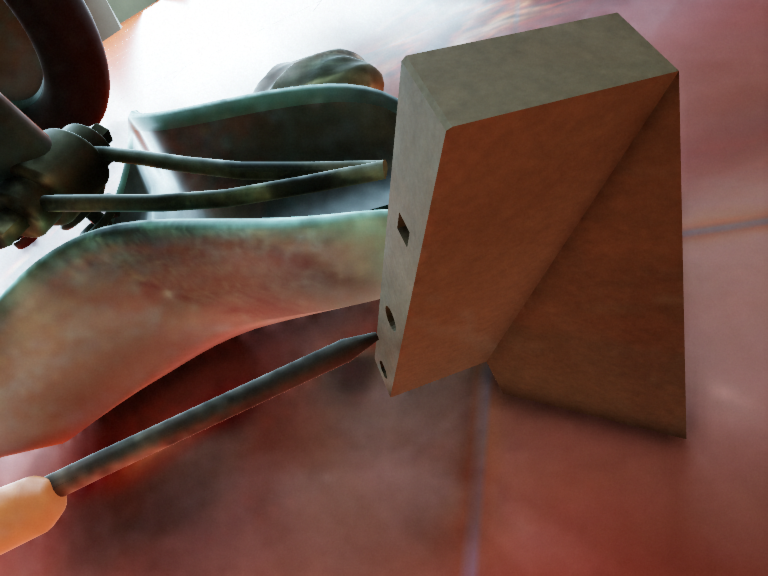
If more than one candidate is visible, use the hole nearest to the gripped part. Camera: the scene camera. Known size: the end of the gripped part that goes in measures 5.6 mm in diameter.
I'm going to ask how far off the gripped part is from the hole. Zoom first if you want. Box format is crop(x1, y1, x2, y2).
crop(240, 250, 430, 440)
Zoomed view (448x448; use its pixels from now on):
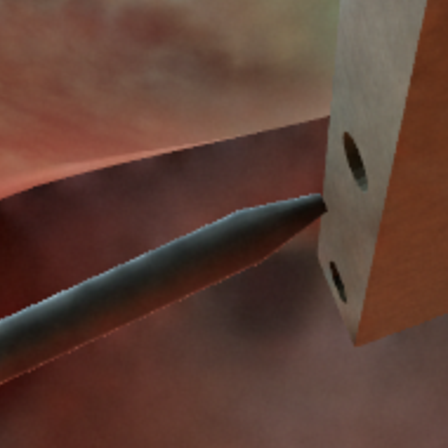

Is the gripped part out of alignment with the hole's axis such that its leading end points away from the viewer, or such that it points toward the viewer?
toward

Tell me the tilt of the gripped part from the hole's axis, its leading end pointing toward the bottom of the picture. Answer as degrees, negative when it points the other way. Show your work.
Leading end at (323, 202)
30 mm back along its center line: (43, 329)
If it were straight, that would be at (29, 303)
The difference has a component of 29.7 px toward the bottom of the picture
At about 10.46 px/mm, that's 29.7 / 10.46 = 2.8 mm
Its tail end leans asin(2.8 / 30) = 5° that way, so its leading end points toward the top of the picture
Answer: -5

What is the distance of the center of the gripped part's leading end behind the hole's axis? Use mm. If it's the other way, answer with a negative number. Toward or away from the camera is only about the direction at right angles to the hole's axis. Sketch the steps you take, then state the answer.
Leading end at (323, 202), hole at (355, 162)
Gap along the axis ≈ 3.2 mm
Pushed straight in, it lands at (353, 192)
Its miss has a component of 11.5 px away from the viewer
Scale that way ≈ 2.13 px/mm
Offset = 11.5 / 2.13 = 5.4 mm
Answer: +5.4

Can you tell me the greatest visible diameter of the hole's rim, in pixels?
65 px

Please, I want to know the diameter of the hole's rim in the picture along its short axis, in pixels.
14 px

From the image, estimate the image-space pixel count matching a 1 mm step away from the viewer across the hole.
2.2
